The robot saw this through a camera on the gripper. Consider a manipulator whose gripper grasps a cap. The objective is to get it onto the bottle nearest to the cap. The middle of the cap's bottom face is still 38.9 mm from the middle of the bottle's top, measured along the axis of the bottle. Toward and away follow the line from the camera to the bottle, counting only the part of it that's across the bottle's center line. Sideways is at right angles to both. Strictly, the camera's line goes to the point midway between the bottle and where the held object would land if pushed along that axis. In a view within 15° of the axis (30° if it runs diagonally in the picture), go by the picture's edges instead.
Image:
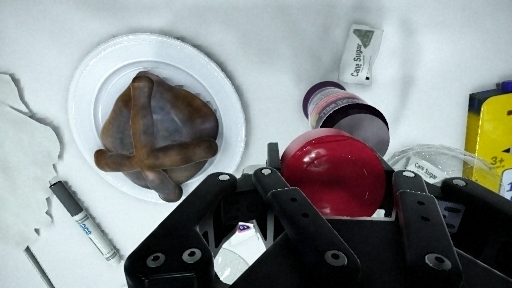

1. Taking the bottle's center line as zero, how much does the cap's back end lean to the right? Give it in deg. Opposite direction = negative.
6

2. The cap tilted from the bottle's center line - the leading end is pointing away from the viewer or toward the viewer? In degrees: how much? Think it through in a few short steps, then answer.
If it were straight, the cap would be seen about 31° from end-on
It's seen about 21° from end-on
Its back end leans 31 - 21 = 10° toward the viewer, so its leading end points away from the viewer
Final answer: Away, 10°

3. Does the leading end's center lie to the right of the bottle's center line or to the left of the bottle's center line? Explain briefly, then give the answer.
Leading end at (323, 172), bottle at (357, 143)
Gap along the axis ≈ 38.9 mm
Pushed straight on, it lands at (312, 144)
Its miss has a component of 39.5 px to the left
Scale that way ≈ 1.53 px/mm
Offset = 39.5 / 1.53 = 25.8 mm
Final answer: Left

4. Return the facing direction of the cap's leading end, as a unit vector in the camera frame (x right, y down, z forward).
[0.03, -0.20, 0.98]

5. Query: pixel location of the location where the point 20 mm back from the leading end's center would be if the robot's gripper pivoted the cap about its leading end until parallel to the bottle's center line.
(331, 193)

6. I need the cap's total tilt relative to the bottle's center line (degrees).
11°
